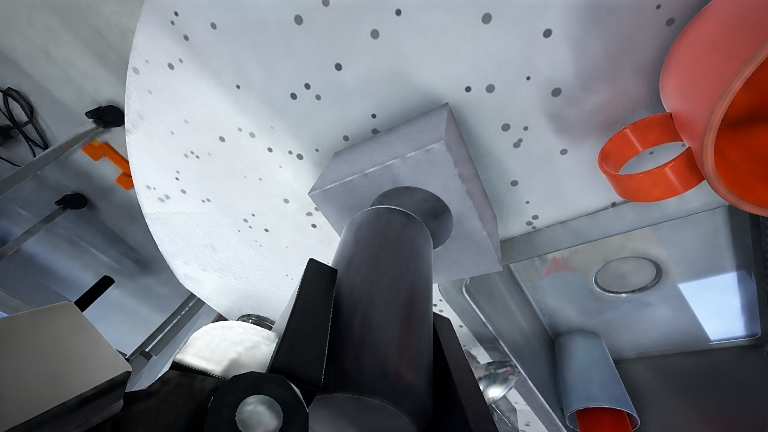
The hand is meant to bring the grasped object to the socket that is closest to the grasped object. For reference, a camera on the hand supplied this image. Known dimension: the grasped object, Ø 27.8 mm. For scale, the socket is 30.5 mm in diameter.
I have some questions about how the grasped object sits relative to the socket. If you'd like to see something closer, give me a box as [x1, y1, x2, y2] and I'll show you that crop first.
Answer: [200, 52, 580, 432]
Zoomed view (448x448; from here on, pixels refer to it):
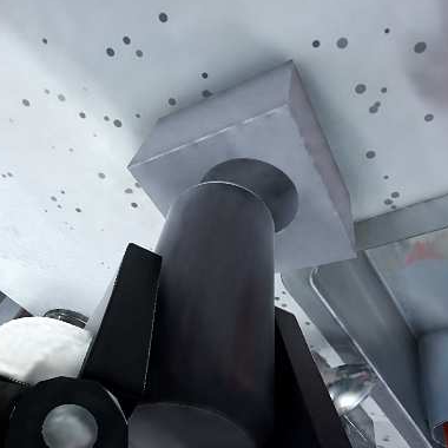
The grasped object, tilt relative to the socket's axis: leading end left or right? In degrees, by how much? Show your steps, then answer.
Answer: Leading end at (221, 217)
50 mm back along its center line: (187, 409)
If it were straight, that would be at (167, 414)
The difference has a component of 18.2 px right
At about 6.07 px/mm, that's 18.2 / 6.07 = 3.0 mm
Its tail end leans asin(3.0 / 50) = 3° that way, so its leading end points left
Answer: Left, 3°
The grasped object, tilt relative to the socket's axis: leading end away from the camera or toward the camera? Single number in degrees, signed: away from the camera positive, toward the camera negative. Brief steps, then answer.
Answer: If it were straight, the grasped object would be seen about 43° from end-on
It's seen about 39° from end-on
Its tail end leans 43 - 39 = 4° toward the camera, so its leading end points away from the camera
Answer: 4
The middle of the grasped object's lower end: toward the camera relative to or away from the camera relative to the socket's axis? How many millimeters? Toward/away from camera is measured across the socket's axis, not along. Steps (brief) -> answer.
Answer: Leading end at (221, 217), socket at (247, 200)
Gap along the axis ≈ 14.5 mm
Pushed straight in, it lands at (230, 185)
Its miss has a component of 11.1 px toward the camera
Scale that way ≈ 2.59 px/mm
Offset = 11.1 / 2.59 = 4.3 mm
Answer: Toward, 4.3 mm
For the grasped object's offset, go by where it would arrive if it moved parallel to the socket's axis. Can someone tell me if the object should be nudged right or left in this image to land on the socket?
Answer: It should be nudged right.
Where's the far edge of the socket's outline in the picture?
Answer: (238, 235)
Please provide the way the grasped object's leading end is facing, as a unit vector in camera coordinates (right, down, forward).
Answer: [0.12, -0.57, 0.81]
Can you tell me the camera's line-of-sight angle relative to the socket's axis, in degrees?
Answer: 40°
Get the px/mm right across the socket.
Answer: 3.3
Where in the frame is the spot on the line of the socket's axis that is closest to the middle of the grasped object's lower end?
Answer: (240, 233)
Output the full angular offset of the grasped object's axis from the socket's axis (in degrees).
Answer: 5°
